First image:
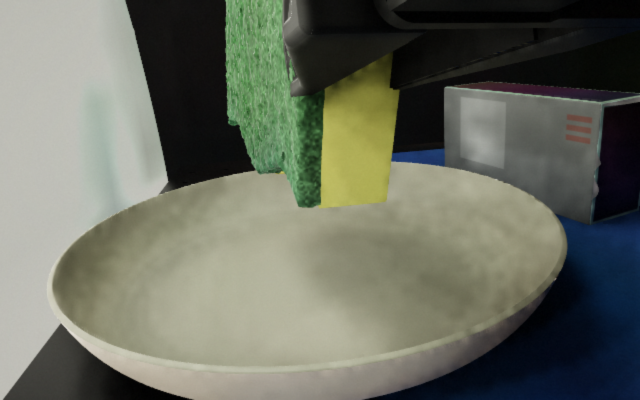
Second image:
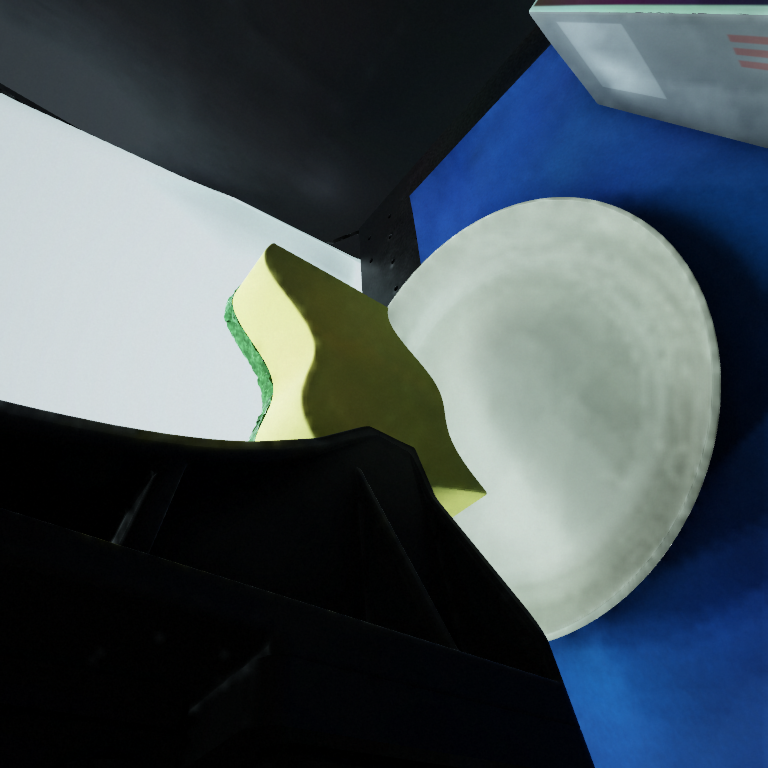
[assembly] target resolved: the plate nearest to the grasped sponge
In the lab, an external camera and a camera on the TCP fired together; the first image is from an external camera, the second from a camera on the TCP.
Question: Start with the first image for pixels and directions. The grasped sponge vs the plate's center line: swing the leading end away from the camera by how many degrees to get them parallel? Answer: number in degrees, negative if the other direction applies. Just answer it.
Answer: -5
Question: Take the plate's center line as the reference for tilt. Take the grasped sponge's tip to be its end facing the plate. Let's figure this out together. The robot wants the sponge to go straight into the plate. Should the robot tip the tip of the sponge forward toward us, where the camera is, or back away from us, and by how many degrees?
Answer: Forward toward us, 5 degrees.
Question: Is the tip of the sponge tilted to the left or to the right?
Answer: The tip is tilted to the left.
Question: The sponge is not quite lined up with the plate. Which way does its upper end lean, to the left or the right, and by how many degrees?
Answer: To the right, 6°
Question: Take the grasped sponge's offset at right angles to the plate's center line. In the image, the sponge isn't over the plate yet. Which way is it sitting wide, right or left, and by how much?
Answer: Left, 3.6 mm
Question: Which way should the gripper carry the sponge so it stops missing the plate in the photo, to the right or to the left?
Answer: It should carry it to the right.
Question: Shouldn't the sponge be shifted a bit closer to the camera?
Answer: No
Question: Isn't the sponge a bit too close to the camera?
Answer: Yes
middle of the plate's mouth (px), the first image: (305, 222)
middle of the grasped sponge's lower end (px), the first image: (291, 169)
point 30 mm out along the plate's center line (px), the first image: (299, 153)
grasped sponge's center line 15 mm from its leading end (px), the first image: (292, 132)
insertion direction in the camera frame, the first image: [0.08, 0.95, 0.32]
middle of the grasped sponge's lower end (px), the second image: (413, 406)
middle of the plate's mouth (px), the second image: (457, 399)
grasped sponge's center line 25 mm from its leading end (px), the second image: (372, 391)
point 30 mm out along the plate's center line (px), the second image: (410, 381)
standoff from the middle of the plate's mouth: 0.0259 m
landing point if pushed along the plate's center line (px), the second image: (454, 420)
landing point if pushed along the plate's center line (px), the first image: (297, 231)
